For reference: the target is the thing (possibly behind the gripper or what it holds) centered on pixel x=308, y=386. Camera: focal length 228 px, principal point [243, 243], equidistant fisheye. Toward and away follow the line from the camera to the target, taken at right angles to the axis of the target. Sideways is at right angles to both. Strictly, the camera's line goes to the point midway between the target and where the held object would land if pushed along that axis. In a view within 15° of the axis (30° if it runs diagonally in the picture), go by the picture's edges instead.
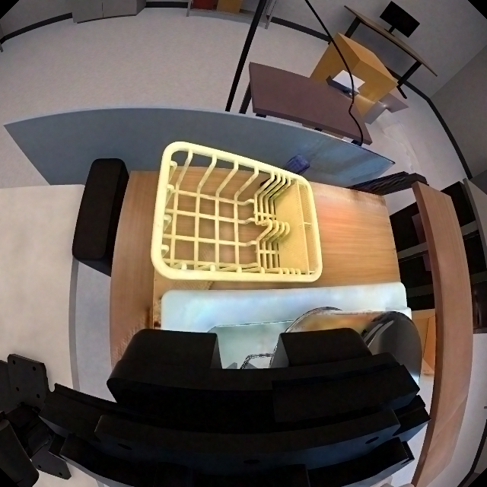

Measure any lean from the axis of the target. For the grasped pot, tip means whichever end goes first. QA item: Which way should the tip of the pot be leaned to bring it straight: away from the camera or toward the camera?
The tip should be leaned 7° away from the camera.
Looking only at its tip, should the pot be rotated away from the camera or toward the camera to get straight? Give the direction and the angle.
Away from the camera, 7°
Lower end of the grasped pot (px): [321, 365]
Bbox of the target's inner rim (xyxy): [200, 307, 377, 462]
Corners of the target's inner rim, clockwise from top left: [200, 324], [377, 307], [375, 415], [209, 462]
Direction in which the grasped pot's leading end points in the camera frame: [-0.35, 0.21, 0.91]
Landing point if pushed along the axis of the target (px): [310, 362]
